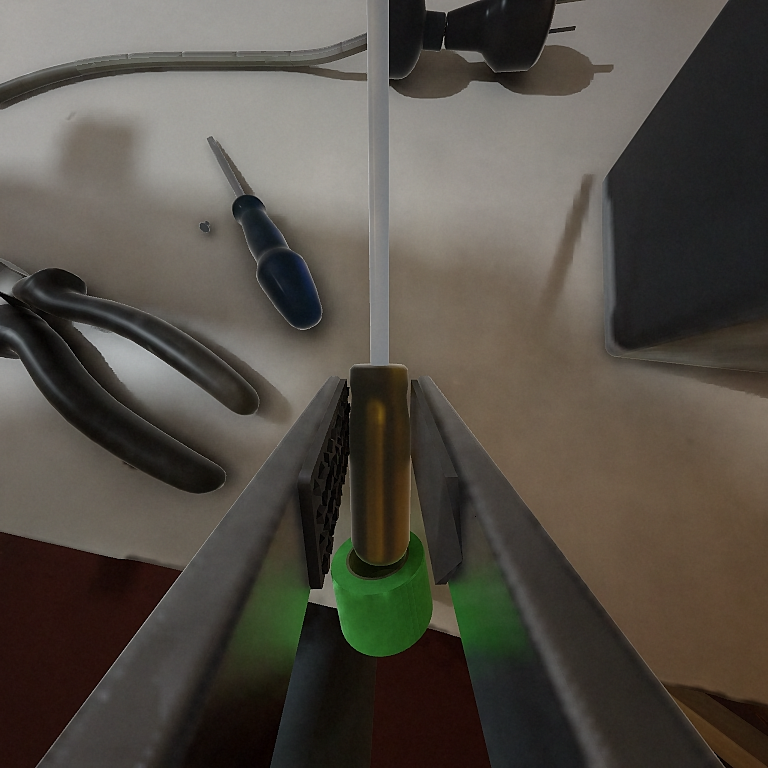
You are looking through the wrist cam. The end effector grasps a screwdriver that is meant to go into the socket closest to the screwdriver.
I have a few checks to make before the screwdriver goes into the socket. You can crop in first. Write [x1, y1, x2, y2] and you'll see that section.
[250, 340, 510, 600]
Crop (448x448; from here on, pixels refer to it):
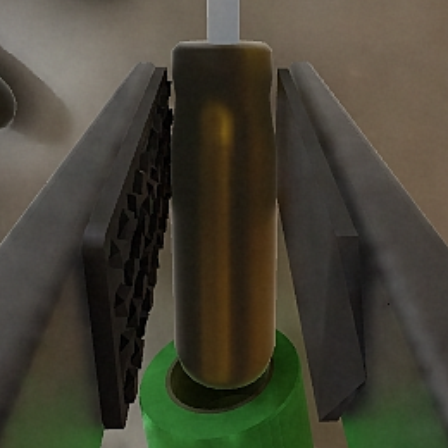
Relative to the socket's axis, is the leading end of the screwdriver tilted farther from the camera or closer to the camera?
Farther
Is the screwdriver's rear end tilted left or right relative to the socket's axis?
Right
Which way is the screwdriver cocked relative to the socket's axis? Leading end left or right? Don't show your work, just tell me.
Left
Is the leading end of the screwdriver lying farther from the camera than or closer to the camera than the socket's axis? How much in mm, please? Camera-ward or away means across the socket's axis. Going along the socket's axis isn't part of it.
2.2 mm closer
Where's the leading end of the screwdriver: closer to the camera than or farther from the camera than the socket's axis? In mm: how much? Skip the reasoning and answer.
2.2 mm closer
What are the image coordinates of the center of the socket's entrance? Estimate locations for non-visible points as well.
(219, 369)
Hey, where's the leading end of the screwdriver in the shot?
(225, 360)
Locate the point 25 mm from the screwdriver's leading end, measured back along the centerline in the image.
(223, 246)
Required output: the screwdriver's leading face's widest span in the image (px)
85
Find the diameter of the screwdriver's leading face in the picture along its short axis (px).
65
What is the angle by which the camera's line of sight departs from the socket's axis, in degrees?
53.6
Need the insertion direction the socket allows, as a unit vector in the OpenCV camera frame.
[0.16, 0.98, 0.09]
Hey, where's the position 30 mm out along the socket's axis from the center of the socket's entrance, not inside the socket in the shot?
(195, 232)
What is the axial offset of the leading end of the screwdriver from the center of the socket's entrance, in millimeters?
3.2
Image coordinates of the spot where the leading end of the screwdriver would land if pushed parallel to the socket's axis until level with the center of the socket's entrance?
(227, 375)
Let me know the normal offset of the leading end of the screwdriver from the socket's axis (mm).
2.6
